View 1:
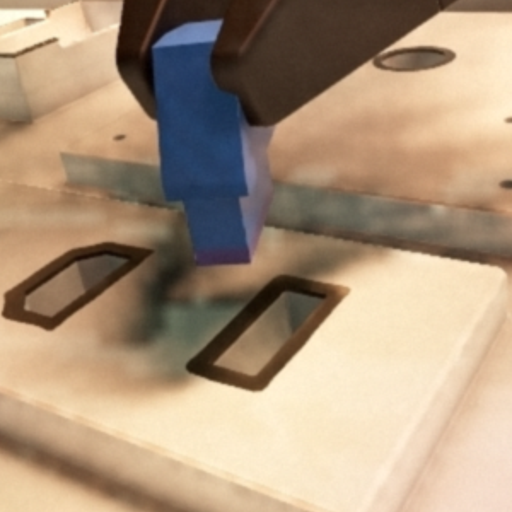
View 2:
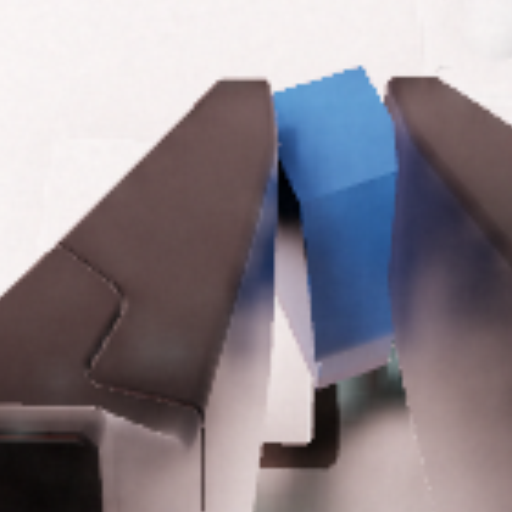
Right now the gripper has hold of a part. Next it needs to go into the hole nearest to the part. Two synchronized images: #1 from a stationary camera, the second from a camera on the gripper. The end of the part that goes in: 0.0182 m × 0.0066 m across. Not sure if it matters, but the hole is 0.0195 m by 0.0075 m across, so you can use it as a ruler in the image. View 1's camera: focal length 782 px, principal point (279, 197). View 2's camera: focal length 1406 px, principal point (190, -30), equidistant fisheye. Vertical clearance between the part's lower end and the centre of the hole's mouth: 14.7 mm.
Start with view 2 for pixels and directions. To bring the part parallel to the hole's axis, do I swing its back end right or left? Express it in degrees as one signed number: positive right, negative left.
-0.4
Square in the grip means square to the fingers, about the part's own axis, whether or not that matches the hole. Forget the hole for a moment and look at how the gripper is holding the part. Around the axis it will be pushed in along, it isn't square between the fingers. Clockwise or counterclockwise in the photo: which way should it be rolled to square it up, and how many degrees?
clockwise, 20.2 degrees
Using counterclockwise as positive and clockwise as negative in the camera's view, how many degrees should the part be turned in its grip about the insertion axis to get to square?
-20.2°
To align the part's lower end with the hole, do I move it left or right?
left
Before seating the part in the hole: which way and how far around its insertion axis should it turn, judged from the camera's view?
clockwise 22.9°
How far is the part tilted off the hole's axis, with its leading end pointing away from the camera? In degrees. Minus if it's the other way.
-0.9
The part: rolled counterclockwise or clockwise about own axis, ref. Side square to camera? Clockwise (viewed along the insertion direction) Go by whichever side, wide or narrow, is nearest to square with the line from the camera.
counterclockwise
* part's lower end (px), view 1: (238, 227)
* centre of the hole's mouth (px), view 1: (270, 327)
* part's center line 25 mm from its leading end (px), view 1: (202, 38)
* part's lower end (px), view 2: (312, 289)
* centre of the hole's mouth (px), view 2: (275, 351)
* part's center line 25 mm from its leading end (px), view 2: (331, 136)
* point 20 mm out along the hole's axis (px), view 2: (282, 258)
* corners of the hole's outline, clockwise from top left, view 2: (241, 262), (315, 264), (312, 444), (233, 442)
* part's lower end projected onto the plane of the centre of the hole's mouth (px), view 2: (305, 354)
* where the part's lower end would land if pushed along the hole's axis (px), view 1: (254, 321)
